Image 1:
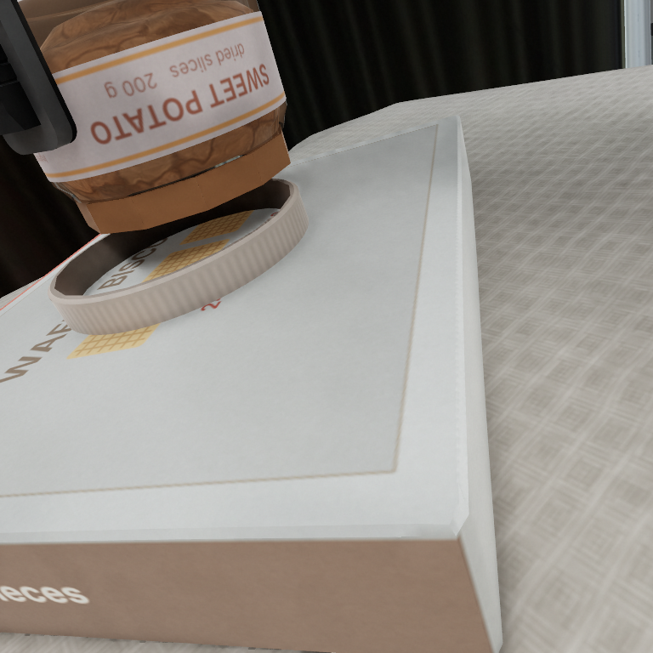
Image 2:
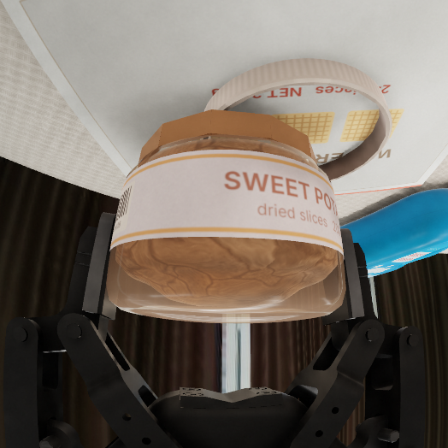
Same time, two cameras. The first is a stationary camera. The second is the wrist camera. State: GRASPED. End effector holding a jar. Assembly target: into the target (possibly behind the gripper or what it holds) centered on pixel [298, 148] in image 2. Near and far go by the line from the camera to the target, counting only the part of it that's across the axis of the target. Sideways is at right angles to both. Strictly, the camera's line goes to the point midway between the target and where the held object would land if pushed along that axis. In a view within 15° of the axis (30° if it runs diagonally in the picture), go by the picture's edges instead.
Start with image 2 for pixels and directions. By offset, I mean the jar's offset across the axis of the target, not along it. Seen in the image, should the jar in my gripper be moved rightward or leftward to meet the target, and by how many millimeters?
Rightward, 30.3 mm

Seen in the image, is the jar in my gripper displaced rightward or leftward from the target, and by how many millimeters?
Leftward, 30.3 mm

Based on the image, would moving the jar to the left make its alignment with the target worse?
Yes

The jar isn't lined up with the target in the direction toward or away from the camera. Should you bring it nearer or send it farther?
Nearer

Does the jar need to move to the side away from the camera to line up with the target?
No

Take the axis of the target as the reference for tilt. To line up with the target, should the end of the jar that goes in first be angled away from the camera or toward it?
toward
